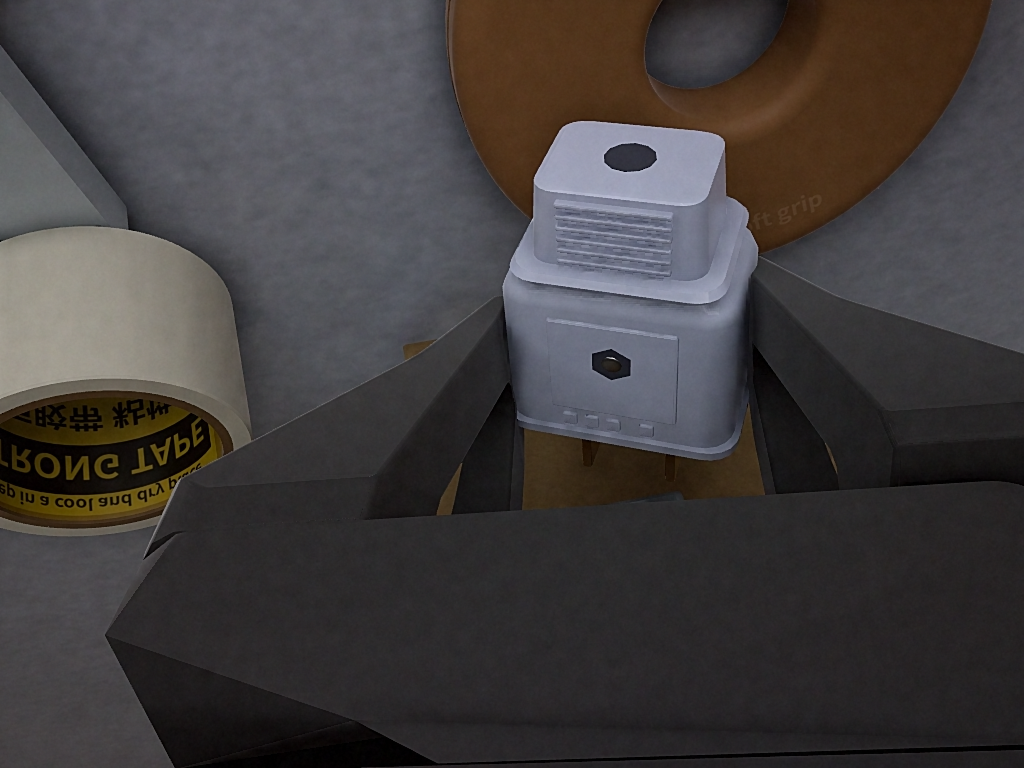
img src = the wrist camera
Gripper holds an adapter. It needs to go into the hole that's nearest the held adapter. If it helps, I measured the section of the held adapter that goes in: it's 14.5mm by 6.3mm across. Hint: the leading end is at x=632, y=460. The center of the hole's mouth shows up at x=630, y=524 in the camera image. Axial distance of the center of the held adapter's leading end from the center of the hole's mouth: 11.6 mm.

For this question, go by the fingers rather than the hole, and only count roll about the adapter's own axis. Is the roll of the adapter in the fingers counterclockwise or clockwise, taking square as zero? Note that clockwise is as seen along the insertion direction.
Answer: Clockwise
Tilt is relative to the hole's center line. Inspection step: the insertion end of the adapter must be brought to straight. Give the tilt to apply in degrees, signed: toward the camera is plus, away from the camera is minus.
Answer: 2°
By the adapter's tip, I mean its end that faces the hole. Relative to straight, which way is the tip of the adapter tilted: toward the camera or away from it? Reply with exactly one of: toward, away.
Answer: away
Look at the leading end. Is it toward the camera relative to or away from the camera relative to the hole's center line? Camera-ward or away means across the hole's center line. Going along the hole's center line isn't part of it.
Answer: Away
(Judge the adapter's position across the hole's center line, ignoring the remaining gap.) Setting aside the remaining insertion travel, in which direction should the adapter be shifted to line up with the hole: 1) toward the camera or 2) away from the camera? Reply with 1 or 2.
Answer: 1
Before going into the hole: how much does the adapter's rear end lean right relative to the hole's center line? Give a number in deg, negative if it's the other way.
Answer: -1
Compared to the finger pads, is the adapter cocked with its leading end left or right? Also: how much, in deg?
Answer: Left, 4 deg
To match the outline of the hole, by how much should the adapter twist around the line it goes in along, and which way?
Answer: Anticlockwise, 29°.
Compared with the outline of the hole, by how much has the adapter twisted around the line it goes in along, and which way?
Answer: Clockwise, 29°.
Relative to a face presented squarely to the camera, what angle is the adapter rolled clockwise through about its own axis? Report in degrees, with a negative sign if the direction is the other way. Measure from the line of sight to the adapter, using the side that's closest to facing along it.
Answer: 14
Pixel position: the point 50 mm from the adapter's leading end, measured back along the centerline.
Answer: x=630, y=189
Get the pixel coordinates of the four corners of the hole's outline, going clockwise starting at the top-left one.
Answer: x=570, y=513, x=674, y=494, x=691, y=536, x=584, y=557
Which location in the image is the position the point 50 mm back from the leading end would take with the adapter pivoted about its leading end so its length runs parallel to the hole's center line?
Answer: x=635, y=183
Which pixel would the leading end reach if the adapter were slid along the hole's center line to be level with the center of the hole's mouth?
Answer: x=632, y=510
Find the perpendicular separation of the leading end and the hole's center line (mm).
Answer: 3.2 mm
